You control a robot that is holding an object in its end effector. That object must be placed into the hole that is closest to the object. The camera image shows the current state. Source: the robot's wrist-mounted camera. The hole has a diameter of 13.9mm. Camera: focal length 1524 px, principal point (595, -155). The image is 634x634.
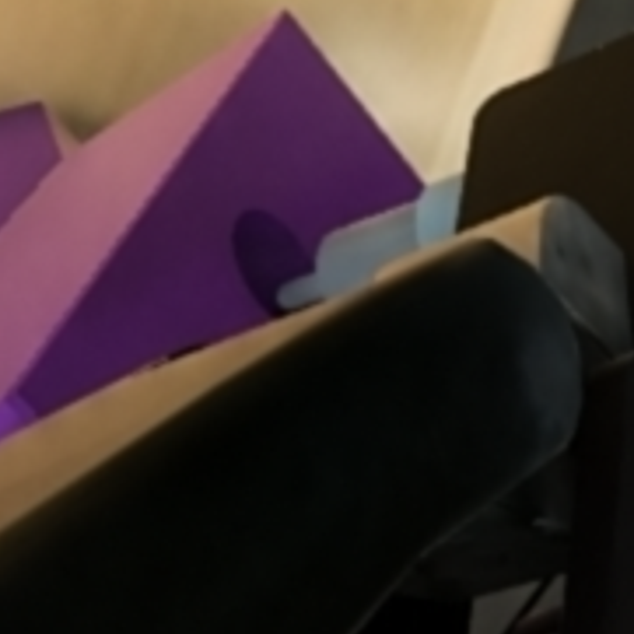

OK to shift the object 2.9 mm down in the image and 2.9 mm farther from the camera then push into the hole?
Not yet. That move goes the wrong way. Swing the object's rear end 10° up in the image and 11° farther from the camera, pivoting on its leading end. Shift the object 2.9 mm up in the image and 2.9 mm farther from the camera. Then slide it straight in.
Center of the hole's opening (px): (277, 268)
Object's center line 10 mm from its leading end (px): (354, 273)
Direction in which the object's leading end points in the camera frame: [-0.83, 0.38, 0.40]
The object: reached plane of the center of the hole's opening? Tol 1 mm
Yes
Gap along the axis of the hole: 0.2 mm
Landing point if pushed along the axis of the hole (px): (278, 300)
